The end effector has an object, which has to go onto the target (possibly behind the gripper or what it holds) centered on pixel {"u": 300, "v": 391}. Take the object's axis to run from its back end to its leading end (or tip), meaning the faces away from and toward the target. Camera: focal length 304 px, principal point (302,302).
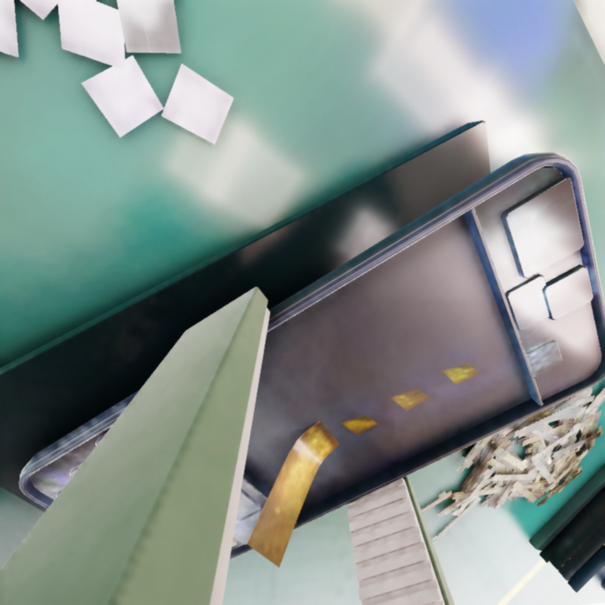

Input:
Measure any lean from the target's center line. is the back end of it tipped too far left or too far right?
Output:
left
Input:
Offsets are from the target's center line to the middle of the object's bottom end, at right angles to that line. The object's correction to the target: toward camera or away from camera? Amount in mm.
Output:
Away from camera, 9.8 mm.
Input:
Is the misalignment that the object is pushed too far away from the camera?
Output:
No
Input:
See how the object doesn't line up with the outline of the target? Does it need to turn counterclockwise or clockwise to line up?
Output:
clockwise
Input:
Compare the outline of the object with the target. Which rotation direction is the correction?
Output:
Clockwise
